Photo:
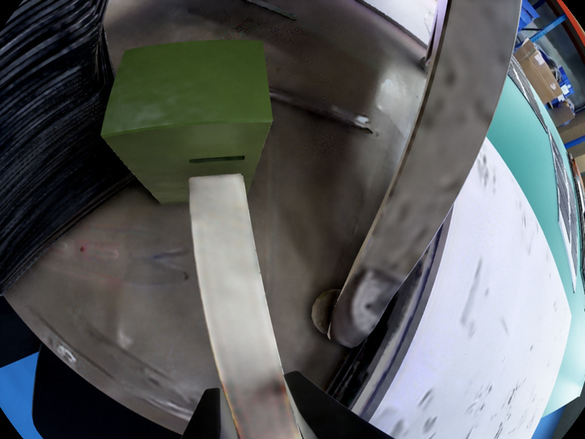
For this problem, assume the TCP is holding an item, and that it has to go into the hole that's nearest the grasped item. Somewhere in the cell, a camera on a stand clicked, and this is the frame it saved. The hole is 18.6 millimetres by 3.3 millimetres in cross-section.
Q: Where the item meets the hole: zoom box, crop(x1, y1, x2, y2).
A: crop(80, 130, 380, 430)
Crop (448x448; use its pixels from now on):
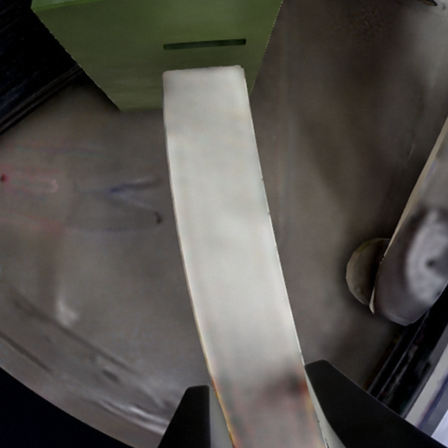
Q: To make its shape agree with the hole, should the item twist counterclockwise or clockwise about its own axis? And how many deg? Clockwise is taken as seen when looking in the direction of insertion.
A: 4.5° counterclockwise
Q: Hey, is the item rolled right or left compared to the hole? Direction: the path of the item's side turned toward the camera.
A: right
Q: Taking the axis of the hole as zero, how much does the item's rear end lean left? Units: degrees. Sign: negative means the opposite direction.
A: -2.3
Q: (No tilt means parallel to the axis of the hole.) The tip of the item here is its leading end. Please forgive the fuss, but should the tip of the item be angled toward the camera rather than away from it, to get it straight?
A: Yes
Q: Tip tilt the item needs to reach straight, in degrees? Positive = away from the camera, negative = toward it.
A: -8.1°
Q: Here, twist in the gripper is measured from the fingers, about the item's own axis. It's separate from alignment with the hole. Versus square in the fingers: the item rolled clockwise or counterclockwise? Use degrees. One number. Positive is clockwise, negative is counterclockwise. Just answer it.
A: +7.9
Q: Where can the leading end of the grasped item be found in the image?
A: [202, 69]
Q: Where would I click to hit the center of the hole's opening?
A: [204, 44]
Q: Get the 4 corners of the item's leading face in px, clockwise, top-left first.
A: [160, 70], [243, 63], [241, 69], [161, 76]
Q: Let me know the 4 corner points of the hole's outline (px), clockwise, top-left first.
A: [162, 44], [246, 38], [245, 44], [164, 50]
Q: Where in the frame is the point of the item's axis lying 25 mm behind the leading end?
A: [217, 184]
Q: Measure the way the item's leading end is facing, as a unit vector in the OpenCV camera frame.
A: [-0.22, -0.94, 0.27]
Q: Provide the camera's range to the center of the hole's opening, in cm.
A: 8.1 cm
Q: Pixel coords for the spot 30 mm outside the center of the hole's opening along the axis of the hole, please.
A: [215, 181]
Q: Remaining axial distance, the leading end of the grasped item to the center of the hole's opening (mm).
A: 6.0 mm
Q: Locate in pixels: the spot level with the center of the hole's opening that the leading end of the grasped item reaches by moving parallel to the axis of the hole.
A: [201, 44]
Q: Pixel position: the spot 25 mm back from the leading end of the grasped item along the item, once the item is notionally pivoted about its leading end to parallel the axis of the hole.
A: [212, 187]
